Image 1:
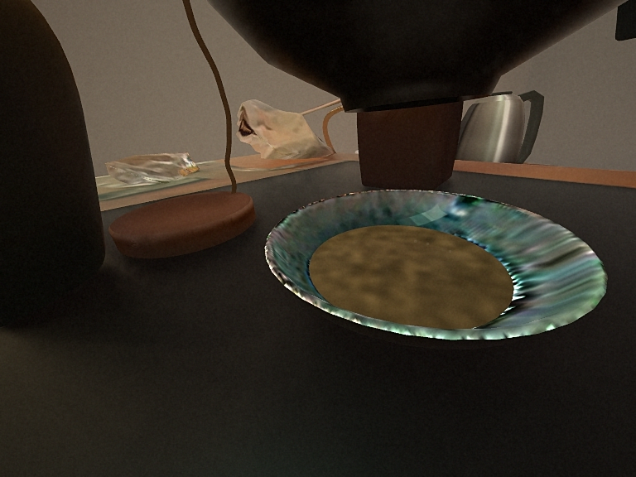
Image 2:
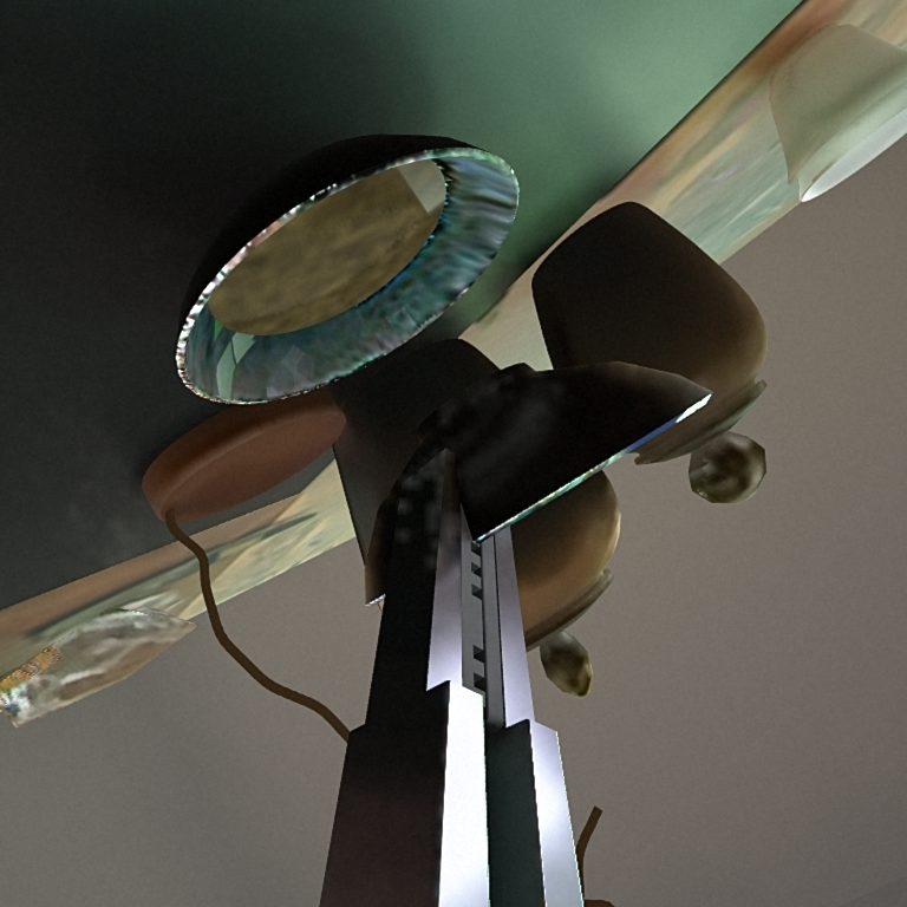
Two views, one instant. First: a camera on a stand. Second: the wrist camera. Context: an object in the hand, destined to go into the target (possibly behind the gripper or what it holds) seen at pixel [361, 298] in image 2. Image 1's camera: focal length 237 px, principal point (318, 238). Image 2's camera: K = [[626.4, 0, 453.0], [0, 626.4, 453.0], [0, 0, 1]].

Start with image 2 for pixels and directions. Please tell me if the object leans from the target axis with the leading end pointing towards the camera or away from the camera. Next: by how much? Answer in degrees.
0°

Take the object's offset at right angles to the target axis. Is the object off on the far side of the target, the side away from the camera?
Yes

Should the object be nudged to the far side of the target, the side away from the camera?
No

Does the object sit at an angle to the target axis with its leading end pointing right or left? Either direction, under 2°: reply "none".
none

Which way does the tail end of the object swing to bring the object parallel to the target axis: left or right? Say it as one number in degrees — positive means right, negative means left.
+1

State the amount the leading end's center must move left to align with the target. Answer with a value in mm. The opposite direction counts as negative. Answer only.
+8.7
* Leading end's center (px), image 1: (410, 105)
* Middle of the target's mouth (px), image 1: (402, 226)
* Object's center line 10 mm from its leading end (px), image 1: (414, 48)
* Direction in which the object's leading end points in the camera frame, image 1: [0.09, 0.90, 0.42]
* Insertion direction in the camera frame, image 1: [0.08, 0.90, 0.44]
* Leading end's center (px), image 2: (472, 399)
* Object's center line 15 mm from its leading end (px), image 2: (507, 456)
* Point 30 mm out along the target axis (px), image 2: (431, 408)
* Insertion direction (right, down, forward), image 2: [-0.53, -0.84, 0.13]
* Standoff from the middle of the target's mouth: 32.8 mm
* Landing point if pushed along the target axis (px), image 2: (396, 282)
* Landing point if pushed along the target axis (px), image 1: (400, 239)
